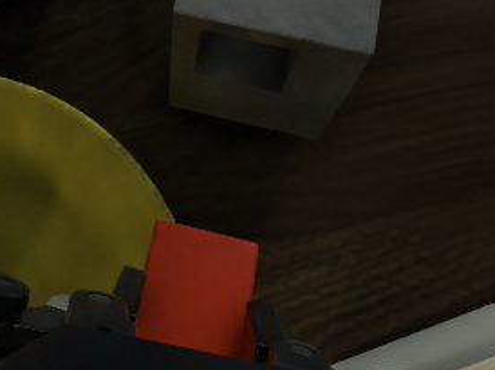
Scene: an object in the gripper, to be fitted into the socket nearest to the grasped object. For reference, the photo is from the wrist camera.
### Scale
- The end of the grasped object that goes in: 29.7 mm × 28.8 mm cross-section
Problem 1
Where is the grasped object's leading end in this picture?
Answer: [201, 252]
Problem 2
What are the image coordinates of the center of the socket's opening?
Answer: [242, 62]
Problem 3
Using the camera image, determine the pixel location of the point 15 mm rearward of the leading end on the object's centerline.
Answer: [191, 301]
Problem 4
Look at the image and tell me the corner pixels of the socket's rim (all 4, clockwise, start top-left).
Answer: [199, 28], [299, 50], [281, 93], [193, 73]
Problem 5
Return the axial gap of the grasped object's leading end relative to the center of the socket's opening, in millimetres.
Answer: 60.6
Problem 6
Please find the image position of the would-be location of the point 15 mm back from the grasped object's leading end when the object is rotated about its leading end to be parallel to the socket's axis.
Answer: [189, 304]
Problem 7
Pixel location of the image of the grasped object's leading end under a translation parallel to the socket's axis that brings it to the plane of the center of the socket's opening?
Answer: [241, 68]
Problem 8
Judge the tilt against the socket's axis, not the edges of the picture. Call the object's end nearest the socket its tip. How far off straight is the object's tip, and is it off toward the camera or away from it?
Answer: 14.4°, away from the camera
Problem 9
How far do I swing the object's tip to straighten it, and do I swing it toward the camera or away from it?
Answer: 14.4°, toward the camera
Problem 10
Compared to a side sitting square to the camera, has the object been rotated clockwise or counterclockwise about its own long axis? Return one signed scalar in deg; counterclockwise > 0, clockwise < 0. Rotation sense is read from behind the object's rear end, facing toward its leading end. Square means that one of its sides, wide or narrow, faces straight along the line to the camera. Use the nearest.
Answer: -2.7
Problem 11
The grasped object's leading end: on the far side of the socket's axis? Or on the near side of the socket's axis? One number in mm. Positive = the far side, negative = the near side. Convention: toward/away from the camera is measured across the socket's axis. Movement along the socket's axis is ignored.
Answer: +4.2
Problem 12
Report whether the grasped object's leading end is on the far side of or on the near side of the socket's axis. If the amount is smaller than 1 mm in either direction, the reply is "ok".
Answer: Far side
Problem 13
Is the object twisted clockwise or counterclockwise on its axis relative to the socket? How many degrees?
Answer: 1.1 degrees clockwise
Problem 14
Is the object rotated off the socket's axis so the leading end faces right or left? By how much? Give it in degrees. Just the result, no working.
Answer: 1.0 degrees left
